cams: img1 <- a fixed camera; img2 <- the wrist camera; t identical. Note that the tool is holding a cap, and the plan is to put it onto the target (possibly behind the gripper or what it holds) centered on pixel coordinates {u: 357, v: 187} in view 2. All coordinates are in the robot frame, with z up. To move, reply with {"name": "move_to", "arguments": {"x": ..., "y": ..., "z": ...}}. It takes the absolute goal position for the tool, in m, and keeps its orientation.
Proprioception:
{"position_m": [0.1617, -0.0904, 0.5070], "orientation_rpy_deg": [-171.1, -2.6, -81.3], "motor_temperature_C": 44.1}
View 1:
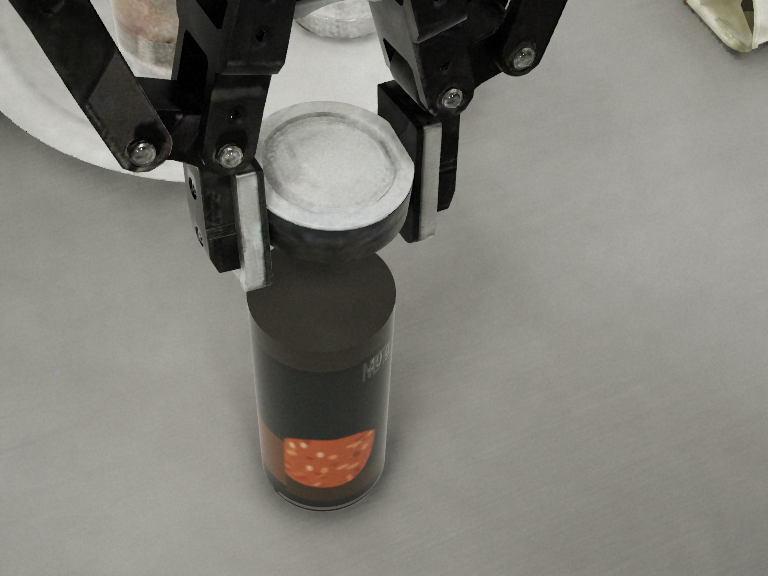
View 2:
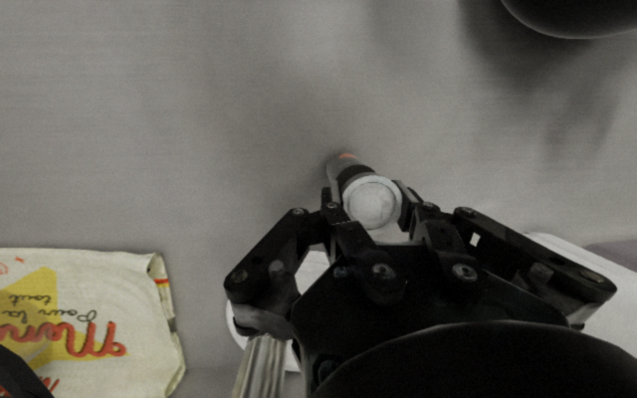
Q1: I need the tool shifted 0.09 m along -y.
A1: {"name": "move_to", "arguments": {"x": 0.1617, "y": -0.1804, "z": 0.5070}}
